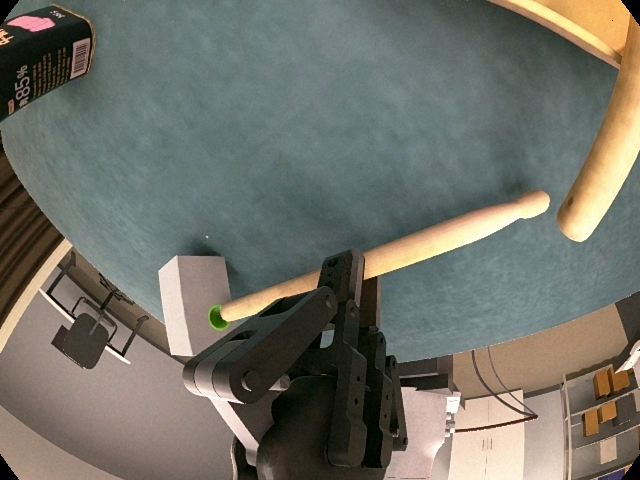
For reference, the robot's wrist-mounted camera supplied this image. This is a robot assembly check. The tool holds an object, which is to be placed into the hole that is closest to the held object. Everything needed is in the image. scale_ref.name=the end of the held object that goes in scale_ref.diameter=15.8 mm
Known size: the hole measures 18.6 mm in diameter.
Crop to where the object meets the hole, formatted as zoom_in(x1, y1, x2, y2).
zoom_in(200, 260, 300, 360)
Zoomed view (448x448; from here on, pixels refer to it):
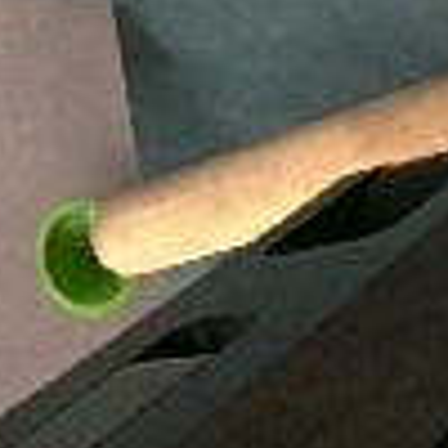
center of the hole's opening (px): [86, 257]
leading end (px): [114, 238]
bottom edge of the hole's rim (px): [100, 305]
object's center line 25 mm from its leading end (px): [200, 212]
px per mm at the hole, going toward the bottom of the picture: 5.4
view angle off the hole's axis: 29°
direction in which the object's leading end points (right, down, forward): [-0.83, 0.35, 0.44]
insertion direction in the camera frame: [-0.75, 0.33, 0.57]
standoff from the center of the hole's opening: 2.5 mm
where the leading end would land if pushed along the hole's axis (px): [108, 239]
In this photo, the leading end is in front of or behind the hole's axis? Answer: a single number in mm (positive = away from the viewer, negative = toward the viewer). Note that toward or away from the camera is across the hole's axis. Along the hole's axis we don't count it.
5.6
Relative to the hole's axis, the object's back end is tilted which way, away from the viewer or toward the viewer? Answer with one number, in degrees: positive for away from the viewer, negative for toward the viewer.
8
